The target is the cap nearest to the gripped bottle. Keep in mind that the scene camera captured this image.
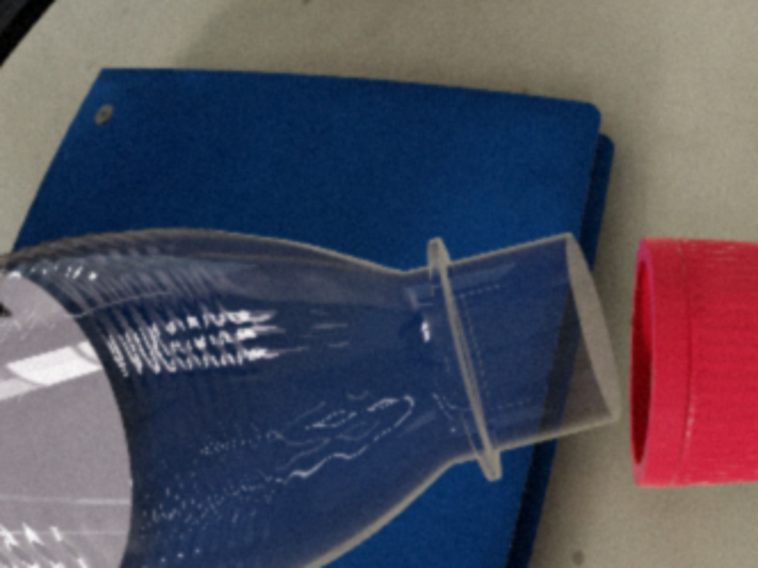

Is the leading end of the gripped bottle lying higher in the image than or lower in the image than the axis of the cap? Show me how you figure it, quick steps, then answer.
Leading end at (592, 326), cap at (640, 362)
Gap along the axis ≈ 6.2 mm
Pushed straight in, it lands at (639, 327)
Its miss has a component of 34.6 px toward the top of the picture
Scale that way ≈ 7.77 px/mm
Offset = 34.6 / 7.77 = 4.5 mm
Answer: Higher
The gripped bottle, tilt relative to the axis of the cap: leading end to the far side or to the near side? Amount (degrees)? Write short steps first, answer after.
If it were straight, the gripped bottle would be seen about 89° from end-on
It's seen about 83° from end-on
Its rear end leans 89 - 83 = 6° to the near side, so its leading end points to the far side
Answer: 6 deg to the far side
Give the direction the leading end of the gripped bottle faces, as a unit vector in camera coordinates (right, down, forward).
[0.97, -0.25, 0.02]
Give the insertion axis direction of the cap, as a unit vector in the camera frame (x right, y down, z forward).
[0.99, 0.01, -0.13]
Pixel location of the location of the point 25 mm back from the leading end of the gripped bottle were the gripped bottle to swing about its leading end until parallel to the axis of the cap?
(404, 321)
